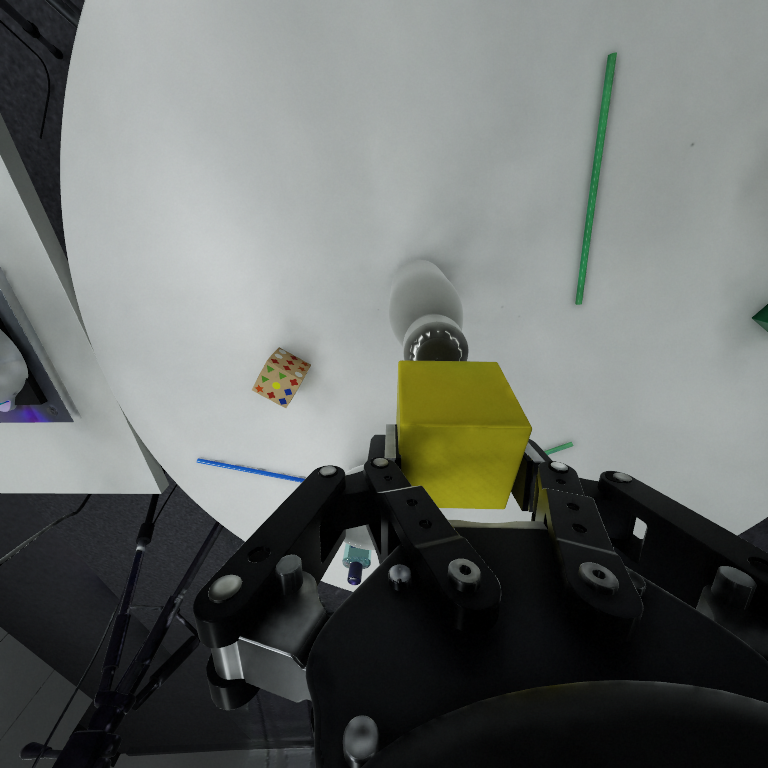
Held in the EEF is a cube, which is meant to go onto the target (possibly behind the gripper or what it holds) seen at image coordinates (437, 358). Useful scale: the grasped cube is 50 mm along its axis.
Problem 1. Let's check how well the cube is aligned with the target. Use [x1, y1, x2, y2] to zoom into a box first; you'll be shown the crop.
[320, 320, 570, 570]
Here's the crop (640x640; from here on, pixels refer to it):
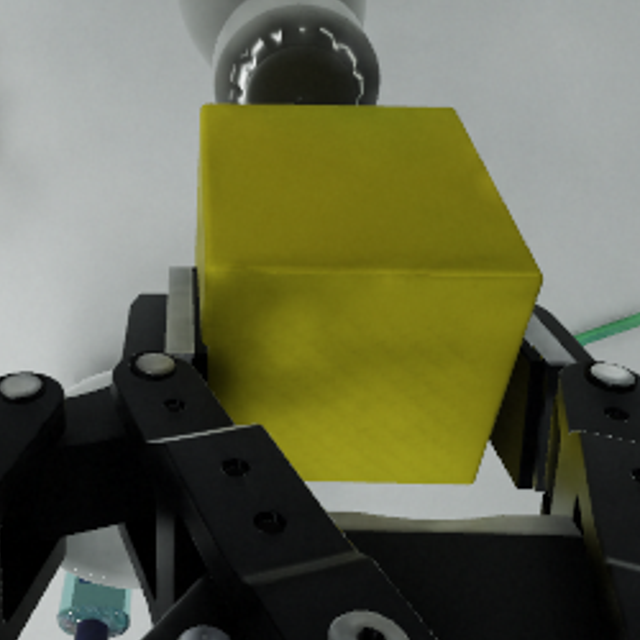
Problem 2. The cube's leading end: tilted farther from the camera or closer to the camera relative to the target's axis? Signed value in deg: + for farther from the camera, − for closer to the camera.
-7
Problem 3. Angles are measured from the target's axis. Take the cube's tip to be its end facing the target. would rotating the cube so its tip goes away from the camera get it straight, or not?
yes
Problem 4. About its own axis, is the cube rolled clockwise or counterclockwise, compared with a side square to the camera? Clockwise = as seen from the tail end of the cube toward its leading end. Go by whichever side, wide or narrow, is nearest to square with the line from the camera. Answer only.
Clockwise
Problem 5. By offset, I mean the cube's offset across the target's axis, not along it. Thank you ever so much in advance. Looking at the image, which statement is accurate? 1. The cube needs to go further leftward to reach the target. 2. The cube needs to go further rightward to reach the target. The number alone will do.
2
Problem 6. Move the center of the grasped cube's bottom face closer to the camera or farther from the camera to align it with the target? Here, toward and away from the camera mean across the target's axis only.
Closer
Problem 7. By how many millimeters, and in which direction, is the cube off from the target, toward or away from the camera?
6 mm away from the camera
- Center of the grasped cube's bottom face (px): (314, 204)
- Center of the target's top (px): (299, 99)
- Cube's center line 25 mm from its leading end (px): (331, 284)
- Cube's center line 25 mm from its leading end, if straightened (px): (330, 270)
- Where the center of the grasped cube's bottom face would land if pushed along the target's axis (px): (295, 123)
